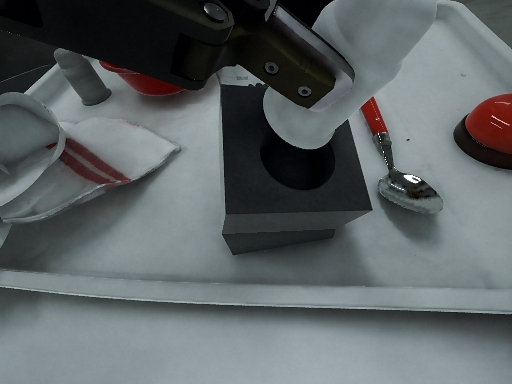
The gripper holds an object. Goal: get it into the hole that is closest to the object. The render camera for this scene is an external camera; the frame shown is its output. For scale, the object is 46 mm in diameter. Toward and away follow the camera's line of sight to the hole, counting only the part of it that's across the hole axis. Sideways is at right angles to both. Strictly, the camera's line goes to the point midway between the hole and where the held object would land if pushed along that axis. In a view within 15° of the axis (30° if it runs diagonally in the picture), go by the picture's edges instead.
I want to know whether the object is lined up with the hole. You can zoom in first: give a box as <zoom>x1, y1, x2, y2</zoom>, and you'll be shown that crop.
<zoom>190, 0, 500, 310</zoom>
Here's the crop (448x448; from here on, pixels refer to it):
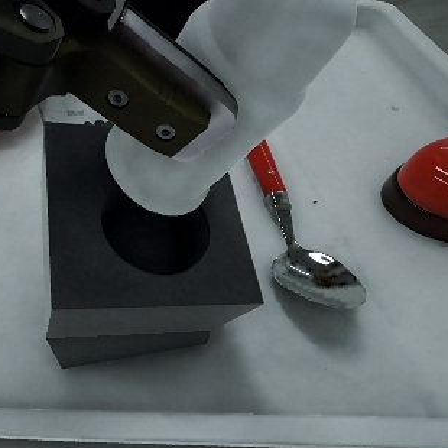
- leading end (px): (159, 163)
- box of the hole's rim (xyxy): [101, 175, 210, 274]
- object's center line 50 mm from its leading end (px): (253, 53)
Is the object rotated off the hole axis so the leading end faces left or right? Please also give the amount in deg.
left, 11 deg
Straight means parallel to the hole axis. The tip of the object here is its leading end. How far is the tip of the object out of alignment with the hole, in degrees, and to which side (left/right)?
11 degrees, left
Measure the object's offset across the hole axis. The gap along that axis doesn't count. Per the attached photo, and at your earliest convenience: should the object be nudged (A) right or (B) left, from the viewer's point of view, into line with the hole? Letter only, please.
A
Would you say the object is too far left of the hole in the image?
Yes
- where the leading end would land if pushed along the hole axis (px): (149, 183)
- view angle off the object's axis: 48 deg
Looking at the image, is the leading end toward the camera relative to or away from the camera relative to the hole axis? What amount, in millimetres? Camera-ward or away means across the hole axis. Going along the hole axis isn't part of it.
away, 16 mm
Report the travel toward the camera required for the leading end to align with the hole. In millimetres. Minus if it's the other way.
+16
